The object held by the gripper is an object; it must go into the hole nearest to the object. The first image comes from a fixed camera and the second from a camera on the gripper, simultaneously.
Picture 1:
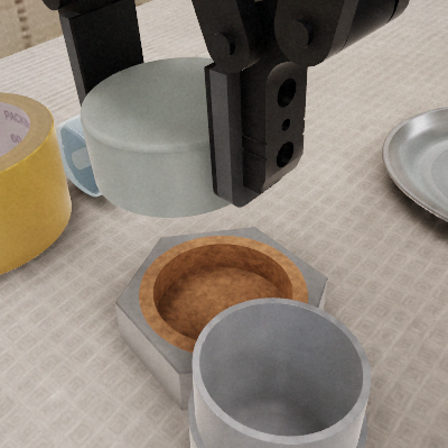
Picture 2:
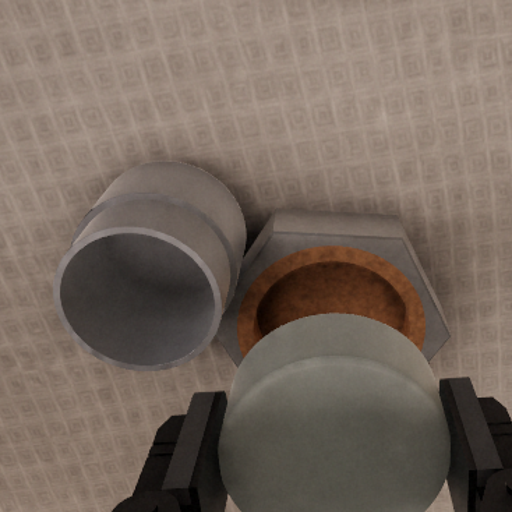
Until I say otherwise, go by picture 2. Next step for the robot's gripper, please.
Swing the object's tail end 4° to the far side, pivoting on its leading end. Move the object 16 mm to the far side. Then push it straight in.
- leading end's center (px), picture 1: [180, 162]
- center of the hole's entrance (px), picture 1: [222, 289]
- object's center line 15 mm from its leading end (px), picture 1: [174, 118]
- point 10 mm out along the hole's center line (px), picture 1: [222, 269]
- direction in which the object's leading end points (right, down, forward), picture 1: [0.11, 0.78, 0.62]
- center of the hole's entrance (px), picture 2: [332, 332]
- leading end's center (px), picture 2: [334, 406]
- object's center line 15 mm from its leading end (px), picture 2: [335, 442]
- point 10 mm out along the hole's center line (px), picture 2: [332, 347]
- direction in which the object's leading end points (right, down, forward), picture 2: [-0.06, -0.41, 0.91]
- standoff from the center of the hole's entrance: 64 mm
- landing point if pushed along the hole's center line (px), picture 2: [331, 288]
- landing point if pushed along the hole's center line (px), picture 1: [189, 311]
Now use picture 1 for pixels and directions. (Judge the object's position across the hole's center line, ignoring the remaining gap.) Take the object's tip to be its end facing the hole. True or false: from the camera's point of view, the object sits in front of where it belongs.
True
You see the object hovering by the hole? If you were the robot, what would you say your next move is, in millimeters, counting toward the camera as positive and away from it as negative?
-11 mm
